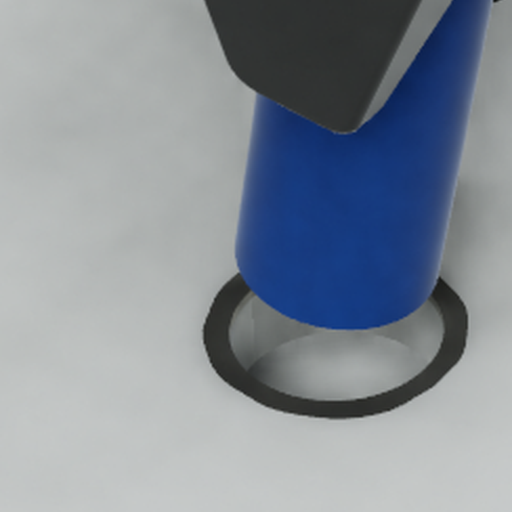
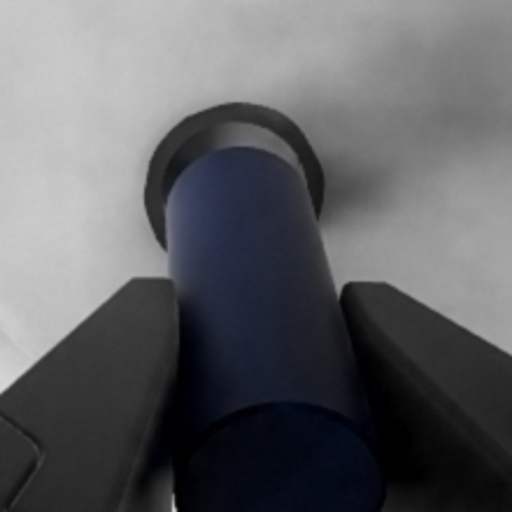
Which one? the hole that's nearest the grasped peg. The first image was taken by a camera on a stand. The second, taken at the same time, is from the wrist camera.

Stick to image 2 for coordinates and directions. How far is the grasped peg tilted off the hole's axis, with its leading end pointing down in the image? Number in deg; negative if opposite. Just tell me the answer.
-10
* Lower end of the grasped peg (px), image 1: (336, 260)
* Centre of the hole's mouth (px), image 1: (336, 329)
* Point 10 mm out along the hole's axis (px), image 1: (332, 231)
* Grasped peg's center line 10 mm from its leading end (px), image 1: (352, 168)
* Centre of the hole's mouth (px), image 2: (233, 194)
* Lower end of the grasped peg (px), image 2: (238, 211)
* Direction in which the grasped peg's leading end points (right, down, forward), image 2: [-0.01, -0.45, 0.89]
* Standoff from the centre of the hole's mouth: 7.1 mm
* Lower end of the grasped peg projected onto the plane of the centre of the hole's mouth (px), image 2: (234, 195)
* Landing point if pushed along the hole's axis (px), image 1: (339, 329)
